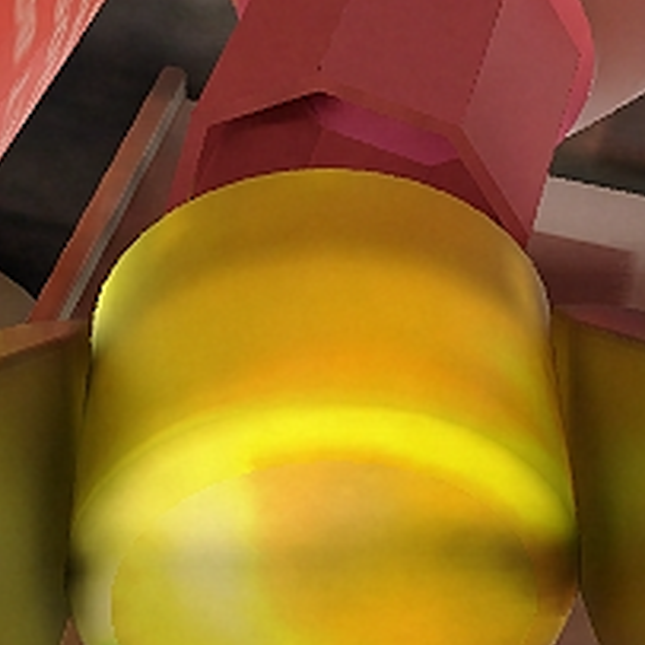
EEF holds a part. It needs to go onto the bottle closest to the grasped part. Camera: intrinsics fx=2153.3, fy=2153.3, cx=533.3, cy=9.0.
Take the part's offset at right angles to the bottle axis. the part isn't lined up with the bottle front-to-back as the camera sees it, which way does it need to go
forward, toward the camera
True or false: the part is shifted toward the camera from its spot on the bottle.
False
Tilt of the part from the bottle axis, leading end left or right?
Left
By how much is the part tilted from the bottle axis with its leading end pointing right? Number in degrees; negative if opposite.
-14
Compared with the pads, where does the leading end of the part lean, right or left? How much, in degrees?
0 deg
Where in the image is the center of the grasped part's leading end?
[324, 325]
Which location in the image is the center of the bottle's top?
[343, 226]
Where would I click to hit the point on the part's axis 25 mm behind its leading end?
[326, 590]
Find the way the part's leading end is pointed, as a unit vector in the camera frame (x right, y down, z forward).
[-0.08, -0.58, 0.81]
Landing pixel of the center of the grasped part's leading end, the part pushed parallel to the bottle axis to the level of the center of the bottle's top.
[341, 278]
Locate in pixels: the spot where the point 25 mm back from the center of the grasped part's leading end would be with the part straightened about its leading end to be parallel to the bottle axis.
[226, 586]
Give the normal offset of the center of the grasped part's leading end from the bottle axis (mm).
5.5 mm
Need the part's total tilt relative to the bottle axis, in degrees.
15 deg
